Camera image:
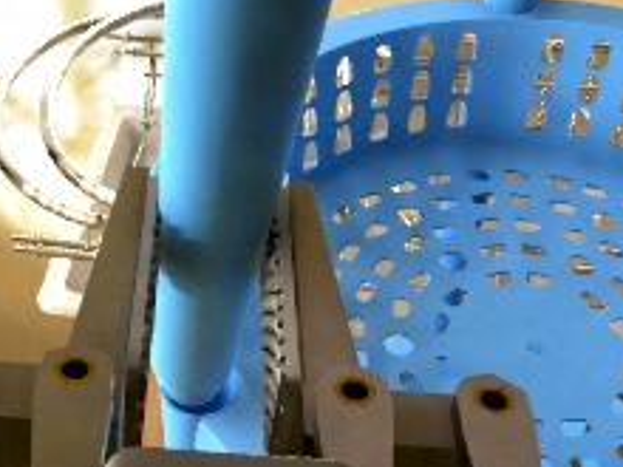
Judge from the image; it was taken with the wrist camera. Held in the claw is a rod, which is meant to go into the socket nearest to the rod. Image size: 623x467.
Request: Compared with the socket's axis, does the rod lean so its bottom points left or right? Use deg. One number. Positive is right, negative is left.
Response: -3
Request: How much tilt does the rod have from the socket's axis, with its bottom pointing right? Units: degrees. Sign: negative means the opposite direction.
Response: -3
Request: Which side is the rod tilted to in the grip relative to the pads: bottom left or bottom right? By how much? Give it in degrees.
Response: 0 degrees
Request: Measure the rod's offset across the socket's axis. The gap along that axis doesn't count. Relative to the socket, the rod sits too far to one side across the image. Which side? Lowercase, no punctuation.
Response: left
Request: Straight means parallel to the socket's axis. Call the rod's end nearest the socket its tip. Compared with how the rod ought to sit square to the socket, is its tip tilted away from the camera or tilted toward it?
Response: Away from the camera
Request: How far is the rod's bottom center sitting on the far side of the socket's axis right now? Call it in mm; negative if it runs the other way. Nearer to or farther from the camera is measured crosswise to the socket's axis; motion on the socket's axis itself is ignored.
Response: 0
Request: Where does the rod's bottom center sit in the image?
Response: [192, 377]
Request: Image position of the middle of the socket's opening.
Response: [200, 386]
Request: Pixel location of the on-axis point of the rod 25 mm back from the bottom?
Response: [196, 349]
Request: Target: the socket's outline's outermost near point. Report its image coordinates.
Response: [200, 414]
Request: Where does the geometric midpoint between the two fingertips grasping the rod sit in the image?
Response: [213, 232]
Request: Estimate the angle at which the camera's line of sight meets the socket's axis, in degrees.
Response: 37 degrees
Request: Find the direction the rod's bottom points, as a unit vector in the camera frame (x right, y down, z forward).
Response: [-0.07, 0.39, 0.92]
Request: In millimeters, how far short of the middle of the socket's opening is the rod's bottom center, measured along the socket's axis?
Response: 5 mm
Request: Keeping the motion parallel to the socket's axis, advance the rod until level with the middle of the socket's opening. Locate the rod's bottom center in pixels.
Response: [192, 387]
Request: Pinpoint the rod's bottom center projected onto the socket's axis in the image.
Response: [199, 376]
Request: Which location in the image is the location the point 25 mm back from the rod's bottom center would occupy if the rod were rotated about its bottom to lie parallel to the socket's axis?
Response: [190, 319]
